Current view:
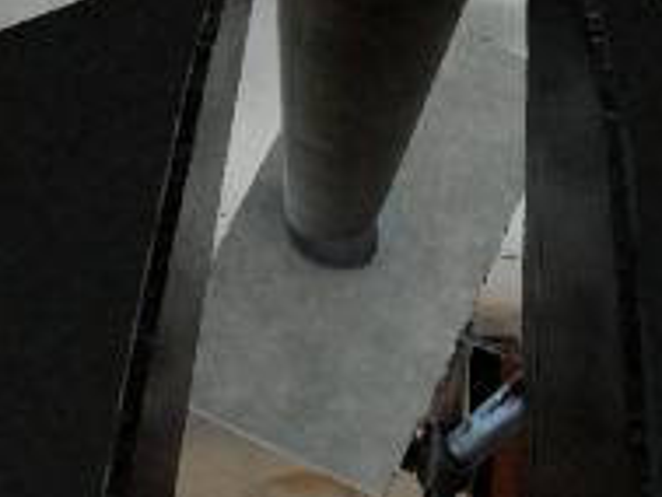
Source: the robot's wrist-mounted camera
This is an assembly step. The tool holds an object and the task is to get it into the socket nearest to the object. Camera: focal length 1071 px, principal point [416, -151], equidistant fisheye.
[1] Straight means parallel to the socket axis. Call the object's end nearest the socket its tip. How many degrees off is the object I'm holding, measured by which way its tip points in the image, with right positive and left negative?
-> 3°
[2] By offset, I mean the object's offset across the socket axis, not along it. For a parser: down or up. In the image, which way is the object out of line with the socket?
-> up
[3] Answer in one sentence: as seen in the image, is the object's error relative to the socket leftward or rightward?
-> Its error is leftward.
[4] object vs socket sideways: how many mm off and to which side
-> 2 mm, left
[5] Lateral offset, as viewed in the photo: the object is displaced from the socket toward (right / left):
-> Left
